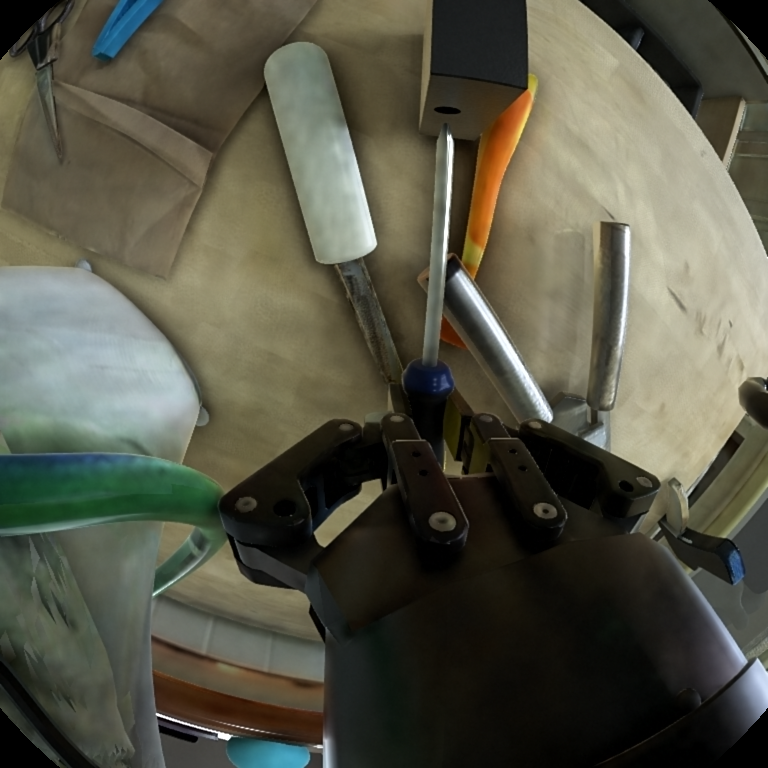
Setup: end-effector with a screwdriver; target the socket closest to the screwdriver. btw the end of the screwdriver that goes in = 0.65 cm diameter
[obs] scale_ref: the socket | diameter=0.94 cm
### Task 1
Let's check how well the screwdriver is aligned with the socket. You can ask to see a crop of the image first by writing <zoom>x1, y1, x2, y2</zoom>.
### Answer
<zoom>380, 90, 520, 230</zoom>
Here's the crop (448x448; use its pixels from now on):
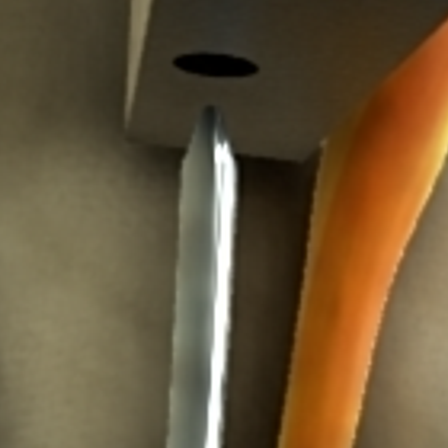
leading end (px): [211, 107]
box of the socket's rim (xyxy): [172, 52, 259, 77]
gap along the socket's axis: 3 mm
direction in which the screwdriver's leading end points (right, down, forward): [0.03, -0.88, -0.47]

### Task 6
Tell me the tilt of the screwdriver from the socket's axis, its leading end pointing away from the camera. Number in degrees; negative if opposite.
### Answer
-0.7

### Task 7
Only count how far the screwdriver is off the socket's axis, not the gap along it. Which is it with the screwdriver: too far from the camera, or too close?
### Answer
Too far from the camera, 10 mm.

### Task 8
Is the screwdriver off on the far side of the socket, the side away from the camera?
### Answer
Yes
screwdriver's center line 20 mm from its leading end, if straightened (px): [202, 262]
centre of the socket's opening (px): [215, 65]
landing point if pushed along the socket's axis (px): [212, 88]
